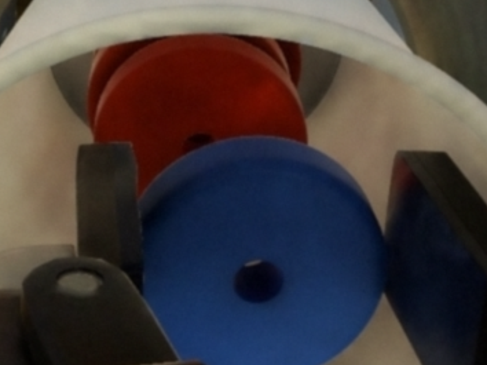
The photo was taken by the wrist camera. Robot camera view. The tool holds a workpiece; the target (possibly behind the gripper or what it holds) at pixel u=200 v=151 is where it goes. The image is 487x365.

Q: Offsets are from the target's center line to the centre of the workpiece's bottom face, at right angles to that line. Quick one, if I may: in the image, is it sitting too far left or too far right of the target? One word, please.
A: right

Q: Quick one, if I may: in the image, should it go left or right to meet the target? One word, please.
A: left

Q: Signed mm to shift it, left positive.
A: 6 mm

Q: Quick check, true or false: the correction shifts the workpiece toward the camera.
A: False

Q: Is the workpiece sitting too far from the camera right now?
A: No

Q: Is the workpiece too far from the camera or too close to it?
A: Too close to the camera, by 1 mm.

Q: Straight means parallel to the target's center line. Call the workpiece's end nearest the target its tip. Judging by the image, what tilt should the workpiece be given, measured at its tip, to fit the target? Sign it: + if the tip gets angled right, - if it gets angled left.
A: 4°

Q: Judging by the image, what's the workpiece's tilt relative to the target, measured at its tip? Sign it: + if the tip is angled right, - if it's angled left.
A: -4°
